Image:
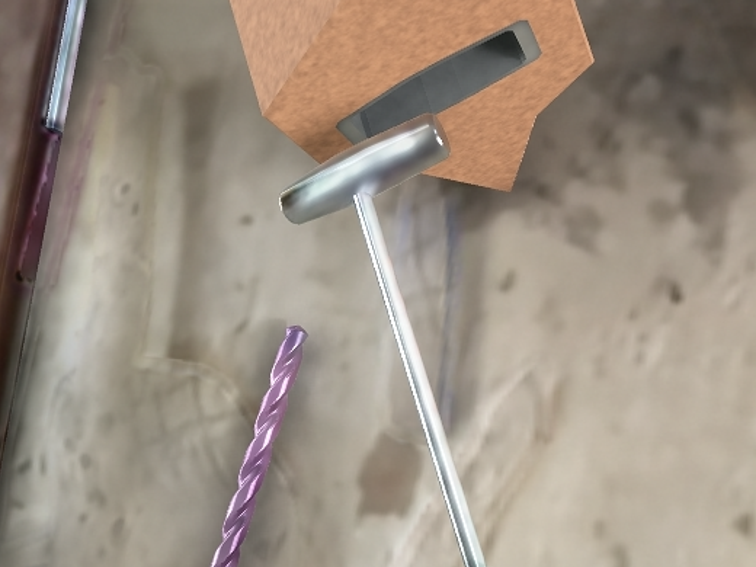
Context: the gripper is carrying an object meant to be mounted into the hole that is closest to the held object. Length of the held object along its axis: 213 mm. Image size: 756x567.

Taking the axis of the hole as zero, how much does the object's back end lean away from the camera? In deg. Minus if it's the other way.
1
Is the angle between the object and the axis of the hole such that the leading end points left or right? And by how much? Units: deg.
0°
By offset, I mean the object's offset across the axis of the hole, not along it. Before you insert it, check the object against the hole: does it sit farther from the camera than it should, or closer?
Closer
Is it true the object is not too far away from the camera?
Yes
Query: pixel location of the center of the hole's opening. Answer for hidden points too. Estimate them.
(436, 89)
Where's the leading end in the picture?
(355, 149)
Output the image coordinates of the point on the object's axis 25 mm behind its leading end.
(388, 252)
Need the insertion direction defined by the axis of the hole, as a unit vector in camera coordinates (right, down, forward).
[-0.29, -0.93, 0.23]
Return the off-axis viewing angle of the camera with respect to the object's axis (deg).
58
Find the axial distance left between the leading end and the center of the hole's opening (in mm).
14.4
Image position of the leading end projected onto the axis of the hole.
(455, 142)
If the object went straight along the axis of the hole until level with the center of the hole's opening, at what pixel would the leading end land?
(337, 93)
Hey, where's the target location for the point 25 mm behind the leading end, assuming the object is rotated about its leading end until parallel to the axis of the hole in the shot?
(387, 251)
